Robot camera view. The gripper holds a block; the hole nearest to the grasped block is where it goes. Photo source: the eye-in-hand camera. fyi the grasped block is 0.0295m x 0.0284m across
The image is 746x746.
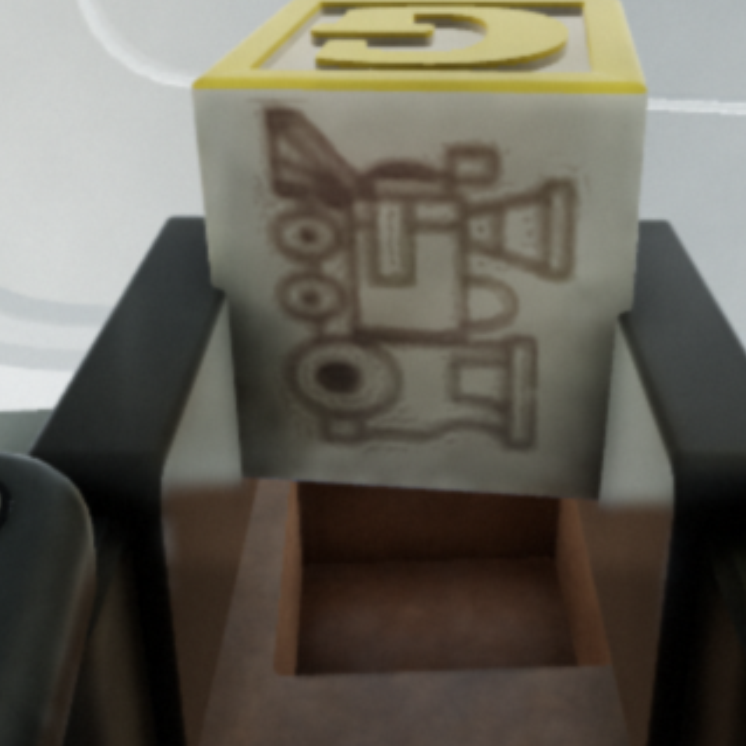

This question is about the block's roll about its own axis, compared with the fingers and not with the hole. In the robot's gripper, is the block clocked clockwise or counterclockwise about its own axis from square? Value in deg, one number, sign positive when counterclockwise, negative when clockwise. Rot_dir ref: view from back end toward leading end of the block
-7.2
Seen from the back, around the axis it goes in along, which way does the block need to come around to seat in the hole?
Counterclockwise
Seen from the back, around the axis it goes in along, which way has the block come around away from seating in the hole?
Clockwise
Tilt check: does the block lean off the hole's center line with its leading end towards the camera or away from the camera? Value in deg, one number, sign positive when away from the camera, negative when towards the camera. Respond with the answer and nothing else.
-4.3
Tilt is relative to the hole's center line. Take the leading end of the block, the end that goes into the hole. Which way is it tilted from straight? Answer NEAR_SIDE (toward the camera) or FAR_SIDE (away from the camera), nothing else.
NEAR_SIDE
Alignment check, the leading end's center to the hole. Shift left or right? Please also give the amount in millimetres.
0.2 mm right
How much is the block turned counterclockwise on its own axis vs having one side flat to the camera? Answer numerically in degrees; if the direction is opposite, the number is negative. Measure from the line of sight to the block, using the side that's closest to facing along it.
-6.0
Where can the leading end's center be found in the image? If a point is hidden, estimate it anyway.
(439, 387)
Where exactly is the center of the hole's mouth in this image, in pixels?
(439, 537)
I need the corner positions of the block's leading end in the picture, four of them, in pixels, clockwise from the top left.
(313, 302), (600, 314), (618, 506), (230, 481)
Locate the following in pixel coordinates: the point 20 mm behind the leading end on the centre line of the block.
(437, 165)
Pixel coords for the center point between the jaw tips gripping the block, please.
(417, 325)
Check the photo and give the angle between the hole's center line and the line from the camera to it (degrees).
46.0
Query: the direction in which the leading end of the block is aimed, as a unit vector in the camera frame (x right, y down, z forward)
[0.02, 0.91, 0.42]
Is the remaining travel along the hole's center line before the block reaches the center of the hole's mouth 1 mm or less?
no
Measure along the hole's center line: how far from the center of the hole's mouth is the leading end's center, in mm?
17.8 mm
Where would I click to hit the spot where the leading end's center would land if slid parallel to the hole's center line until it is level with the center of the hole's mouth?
(437, 541)
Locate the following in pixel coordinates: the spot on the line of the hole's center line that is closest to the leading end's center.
(441, 383)
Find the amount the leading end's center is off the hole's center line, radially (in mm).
0.6
